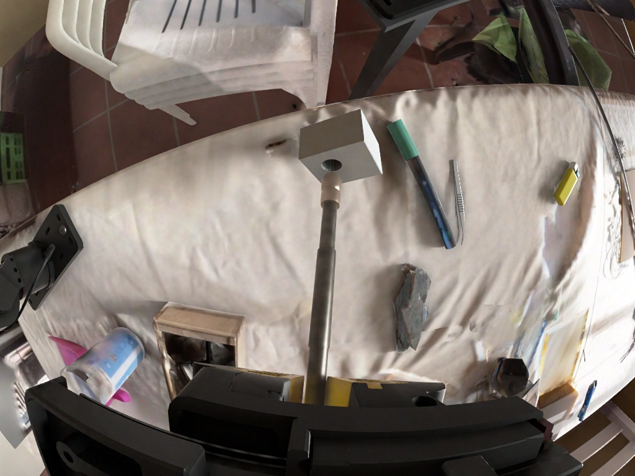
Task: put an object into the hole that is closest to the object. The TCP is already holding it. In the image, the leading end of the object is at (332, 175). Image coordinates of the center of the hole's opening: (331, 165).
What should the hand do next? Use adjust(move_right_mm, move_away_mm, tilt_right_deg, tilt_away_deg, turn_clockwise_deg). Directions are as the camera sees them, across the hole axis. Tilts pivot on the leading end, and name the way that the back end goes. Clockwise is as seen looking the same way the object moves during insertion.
adjust(-0.2, -3.0, 4, 11, 0)
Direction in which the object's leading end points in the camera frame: [0.08, -0.84, 0.53]
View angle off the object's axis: 45°
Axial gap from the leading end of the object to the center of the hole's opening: 7 mm
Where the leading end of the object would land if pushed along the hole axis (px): (332, 167)
